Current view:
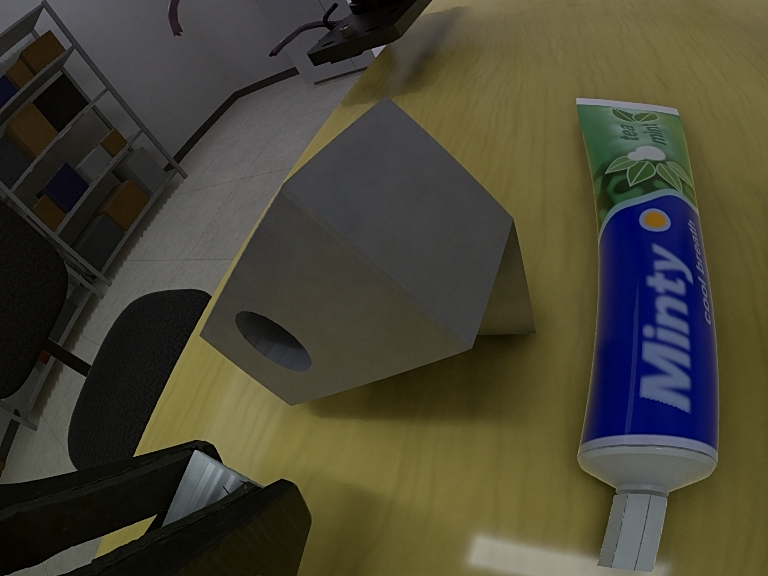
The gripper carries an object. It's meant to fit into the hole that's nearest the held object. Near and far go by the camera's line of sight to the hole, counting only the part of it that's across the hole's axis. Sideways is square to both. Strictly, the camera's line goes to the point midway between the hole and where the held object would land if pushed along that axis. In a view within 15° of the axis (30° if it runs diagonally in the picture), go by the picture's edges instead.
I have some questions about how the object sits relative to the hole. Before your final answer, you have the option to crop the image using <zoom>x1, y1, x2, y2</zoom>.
<zoom>150, 196, 530, 576</zoom>
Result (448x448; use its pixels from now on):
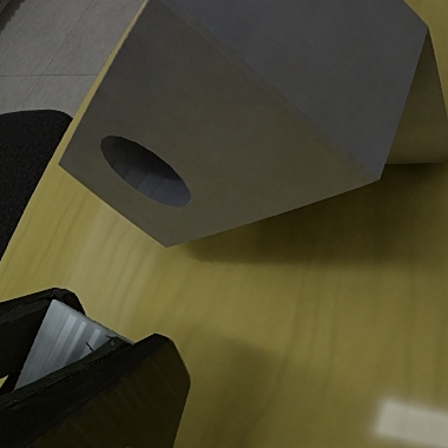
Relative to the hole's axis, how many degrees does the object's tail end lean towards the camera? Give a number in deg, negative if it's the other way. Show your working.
If it were straight, the object would be seen about 87° from end-on
It's seen about 90° from end-on
Its tail end leans 90 - 87 = 3° farther from the camera, so its leading end points closer to the camera
Final answer: -3
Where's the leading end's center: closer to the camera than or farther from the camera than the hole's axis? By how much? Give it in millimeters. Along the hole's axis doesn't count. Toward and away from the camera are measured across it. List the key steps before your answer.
Leading end at (103, 326), hole at (144, 173)
Gap along the axis ≈ 28.9 mm
Pushed straight in, it lands at (193, 183)
Its miss has a component of 19.6 px closer to the camera
Scale that way ≈ 2.11 px/mm
Offset = 19.6 / 2.11 = 9.3 mm
Final answer: closer, 9.3 mm
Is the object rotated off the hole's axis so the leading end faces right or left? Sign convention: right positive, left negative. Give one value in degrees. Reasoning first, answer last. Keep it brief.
Leading end at (103, 326)
10 mm back along its center line: (75, 381)
If it were straight, that would be at (71, 379)
The difference has a component of 4.8 px right
At about 6.77 px/mm, that's 4.8 / 6.77 = 0.7 mm
Its tail end leans asin(0.7 / 10) = 4° that way, so its leading end points left
Final answer: -4
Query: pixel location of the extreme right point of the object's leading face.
(154, 352)
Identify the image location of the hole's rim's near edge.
(154, 153)
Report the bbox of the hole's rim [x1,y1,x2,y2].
[100, 135, 190, 206]
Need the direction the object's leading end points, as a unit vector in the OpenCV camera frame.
[0.37, -0.75, 0.55]
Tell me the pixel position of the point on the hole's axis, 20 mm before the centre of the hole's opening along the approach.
(85, 258)
